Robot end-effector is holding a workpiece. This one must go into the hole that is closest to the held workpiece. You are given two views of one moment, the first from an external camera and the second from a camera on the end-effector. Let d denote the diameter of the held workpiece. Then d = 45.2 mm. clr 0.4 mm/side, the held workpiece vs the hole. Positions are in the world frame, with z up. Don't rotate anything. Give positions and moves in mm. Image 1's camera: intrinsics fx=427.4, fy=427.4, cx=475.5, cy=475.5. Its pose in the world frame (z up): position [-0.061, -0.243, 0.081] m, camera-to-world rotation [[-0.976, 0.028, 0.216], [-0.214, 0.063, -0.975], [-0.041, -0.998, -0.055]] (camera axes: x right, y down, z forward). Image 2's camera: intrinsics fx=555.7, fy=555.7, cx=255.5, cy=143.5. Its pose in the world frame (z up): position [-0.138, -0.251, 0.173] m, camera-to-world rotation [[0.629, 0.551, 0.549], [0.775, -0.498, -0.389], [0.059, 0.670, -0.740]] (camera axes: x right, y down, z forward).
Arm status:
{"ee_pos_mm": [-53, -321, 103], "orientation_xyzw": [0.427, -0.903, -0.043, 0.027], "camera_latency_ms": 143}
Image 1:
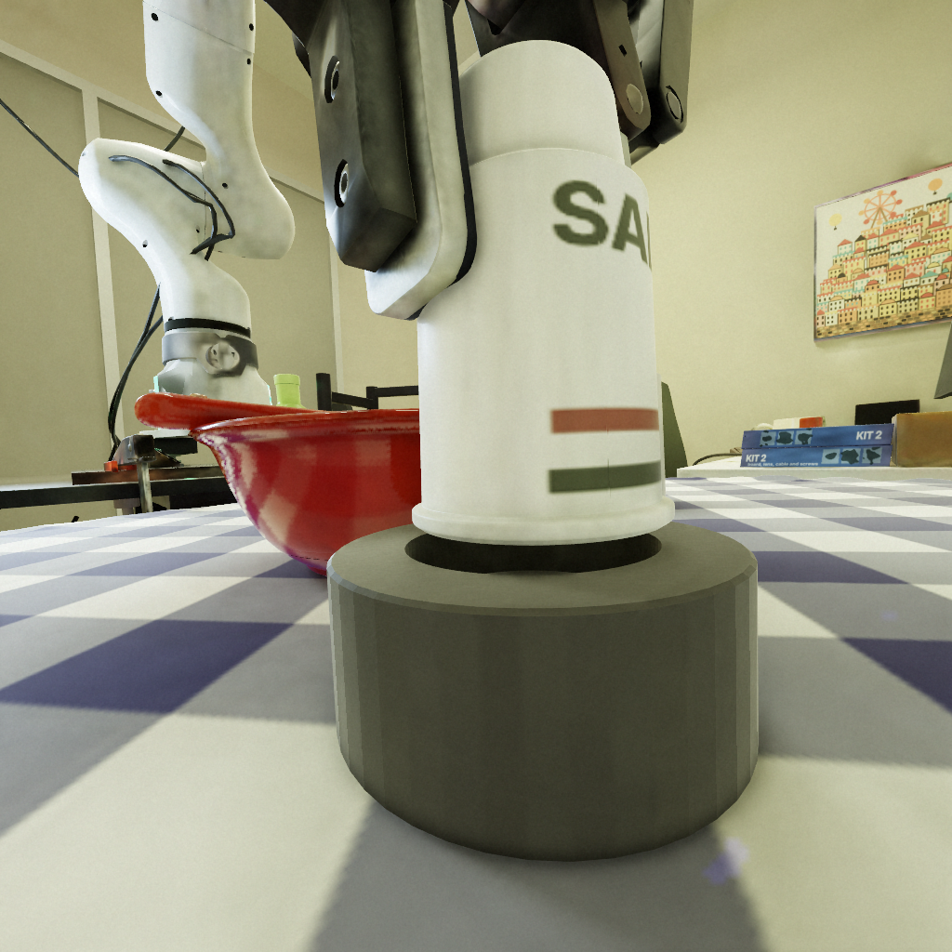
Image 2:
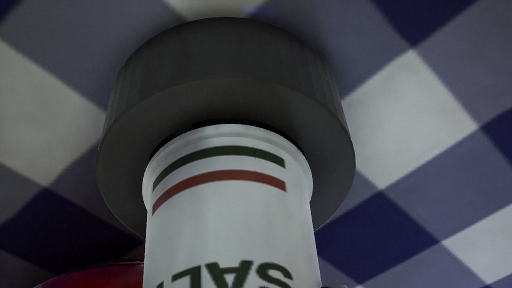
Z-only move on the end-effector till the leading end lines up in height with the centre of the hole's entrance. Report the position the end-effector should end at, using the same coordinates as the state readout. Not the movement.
[-53, -321, 99]

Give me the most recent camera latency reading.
143 ms
